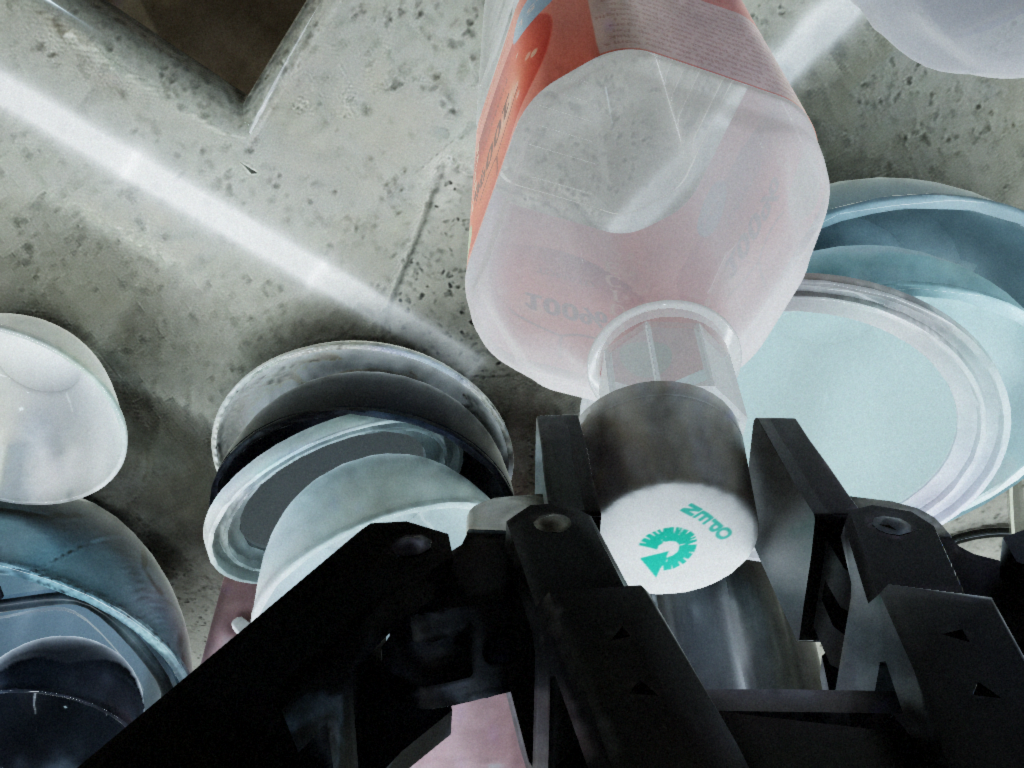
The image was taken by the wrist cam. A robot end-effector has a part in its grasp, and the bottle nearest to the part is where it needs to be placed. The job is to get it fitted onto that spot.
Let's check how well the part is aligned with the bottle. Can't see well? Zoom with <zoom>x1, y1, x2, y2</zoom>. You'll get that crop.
<zoom>470, 230, 870, 630</zoom>
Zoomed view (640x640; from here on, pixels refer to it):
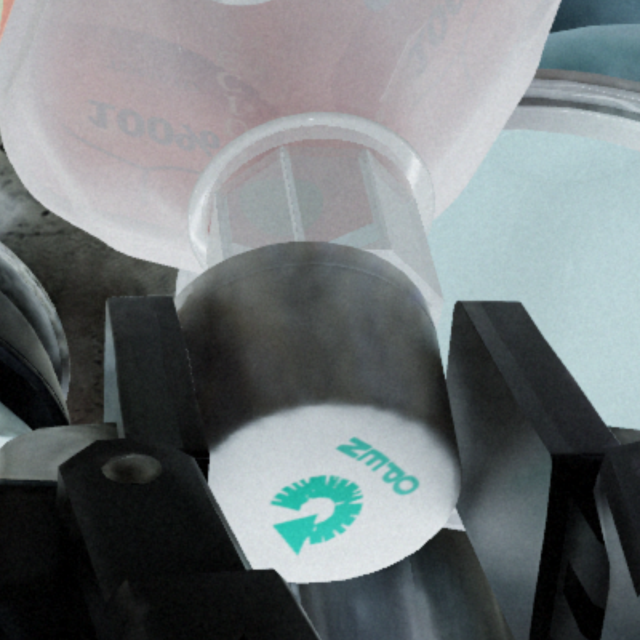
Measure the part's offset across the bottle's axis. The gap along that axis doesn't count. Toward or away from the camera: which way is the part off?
Toward the camera
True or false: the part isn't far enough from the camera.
True
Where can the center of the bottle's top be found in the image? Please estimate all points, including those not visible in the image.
(328, 331)
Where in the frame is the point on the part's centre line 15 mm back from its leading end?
(307, 441)
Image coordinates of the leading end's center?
(292, 346)
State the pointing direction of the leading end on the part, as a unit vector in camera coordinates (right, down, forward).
[0.00, -0.64, 0.77]
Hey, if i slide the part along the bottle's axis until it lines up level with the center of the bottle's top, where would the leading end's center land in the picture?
(286, 314)
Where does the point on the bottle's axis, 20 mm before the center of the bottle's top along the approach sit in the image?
(352, 454)
